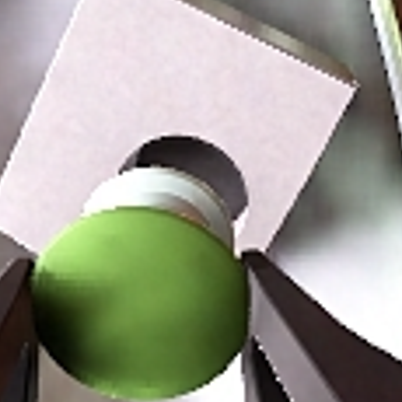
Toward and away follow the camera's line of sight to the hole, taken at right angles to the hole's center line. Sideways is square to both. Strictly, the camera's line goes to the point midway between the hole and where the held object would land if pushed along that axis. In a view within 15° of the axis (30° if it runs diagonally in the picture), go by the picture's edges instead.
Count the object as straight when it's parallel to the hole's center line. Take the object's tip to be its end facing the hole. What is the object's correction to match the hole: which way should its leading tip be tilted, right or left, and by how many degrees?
Right, 7 degrees
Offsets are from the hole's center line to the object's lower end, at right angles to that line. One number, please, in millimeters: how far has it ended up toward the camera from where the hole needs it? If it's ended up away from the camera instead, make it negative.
+2.4 mm
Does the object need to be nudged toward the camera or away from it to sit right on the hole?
Away from it
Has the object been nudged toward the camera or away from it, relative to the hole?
Toward it
